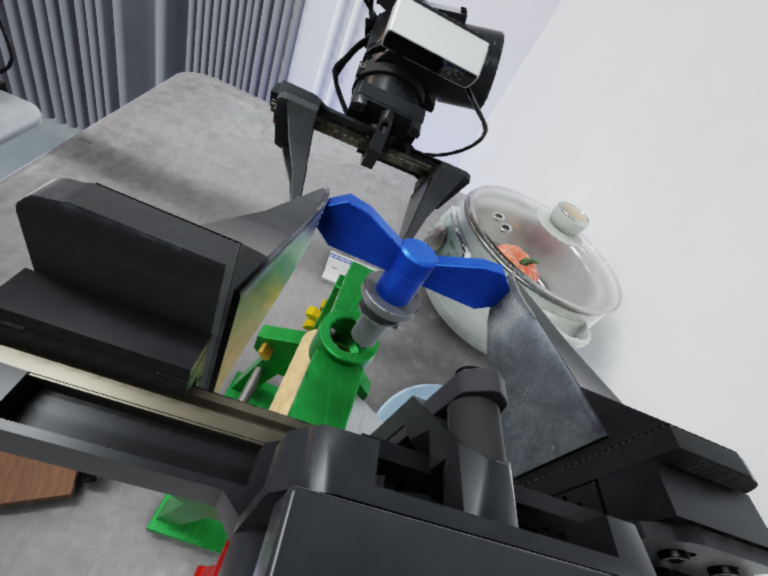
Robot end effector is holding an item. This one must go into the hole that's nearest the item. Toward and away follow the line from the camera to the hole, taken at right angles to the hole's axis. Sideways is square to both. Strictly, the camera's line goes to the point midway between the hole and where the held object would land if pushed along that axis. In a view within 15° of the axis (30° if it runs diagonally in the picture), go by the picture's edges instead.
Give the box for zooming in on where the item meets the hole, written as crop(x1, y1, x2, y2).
crop(290, 260, 460, 430)
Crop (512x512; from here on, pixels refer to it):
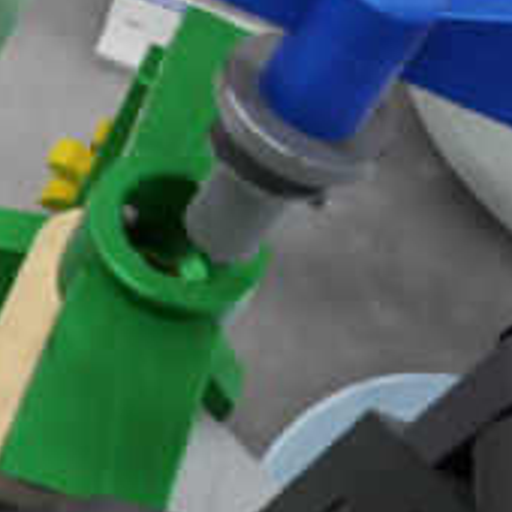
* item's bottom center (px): (218, 235)
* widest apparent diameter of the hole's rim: 127 px
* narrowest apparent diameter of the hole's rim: 98 px
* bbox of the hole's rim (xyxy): [121, 171, 242, 278]
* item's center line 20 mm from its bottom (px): (276, 147)
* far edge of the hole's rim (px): (209, 183)
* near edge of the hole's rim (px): (153, 266)
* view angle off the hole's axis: 40.1°
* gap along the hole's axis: 11 mm
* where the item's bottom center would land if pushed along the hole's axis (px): (192, 274)

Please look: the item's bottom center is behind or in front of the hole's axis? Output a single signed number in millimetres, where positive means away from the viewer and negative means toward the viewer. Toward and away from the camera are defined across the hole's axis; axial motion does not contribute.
-7

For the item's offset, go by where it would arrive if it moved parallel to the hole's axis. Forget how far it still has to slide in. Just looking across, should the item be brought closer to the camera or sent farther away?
farther away

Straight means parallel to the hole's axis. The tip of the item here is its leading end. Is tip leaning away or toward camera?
toward

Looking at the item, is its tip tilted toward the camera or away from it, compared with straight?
toward

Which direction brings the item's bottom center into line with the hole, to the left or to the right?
left

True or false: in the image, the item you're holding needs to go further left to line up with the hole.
True
